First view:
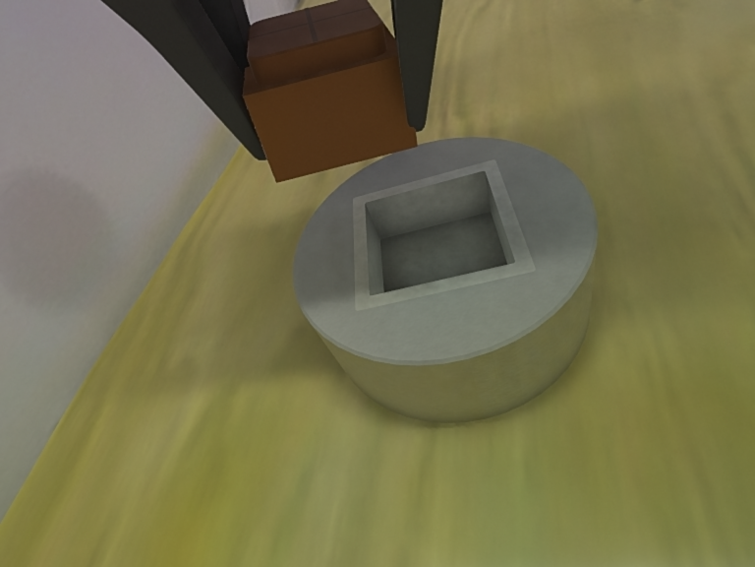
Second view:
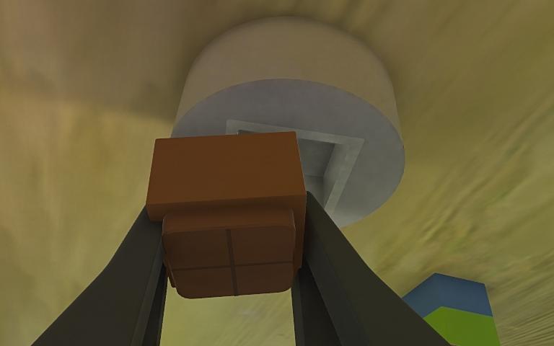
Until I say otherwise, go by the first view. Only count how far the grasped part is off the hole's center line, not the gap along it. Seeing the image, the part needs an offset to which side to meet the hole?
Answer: The right
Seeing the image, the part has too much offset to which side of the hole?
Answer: The left
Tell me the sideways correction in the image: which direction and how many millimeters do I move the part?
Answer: Right, 13 mm
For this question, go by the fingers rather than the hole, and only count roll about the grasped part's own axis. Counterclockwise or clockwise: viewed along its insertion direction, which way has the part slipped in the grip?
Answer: It has slipped counterclockwise in the grip.
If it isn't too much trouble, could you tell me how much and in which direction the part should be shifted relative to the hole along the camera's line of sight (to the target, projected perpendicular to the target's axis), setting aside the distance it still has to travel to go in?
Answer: 20 mm toward the camera
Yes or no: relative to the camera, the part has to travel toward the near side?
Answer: Yes
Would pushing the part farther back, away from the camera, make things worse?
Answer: Yes
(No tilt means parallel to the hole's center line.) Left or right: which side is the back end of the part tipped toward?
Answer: Right
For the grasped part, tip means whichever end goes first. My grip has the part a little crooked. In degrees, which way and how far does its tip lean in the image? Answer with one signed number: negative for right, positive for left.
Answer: 7°
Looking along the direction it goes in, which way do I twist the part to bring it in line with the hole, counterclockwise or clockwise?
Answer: Twist it 9° clockwise.
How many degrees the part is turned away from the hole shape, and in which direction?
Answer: 9° counterclockwise
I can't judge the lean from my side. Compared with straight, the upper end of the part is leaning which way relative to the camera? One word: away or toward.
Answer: away
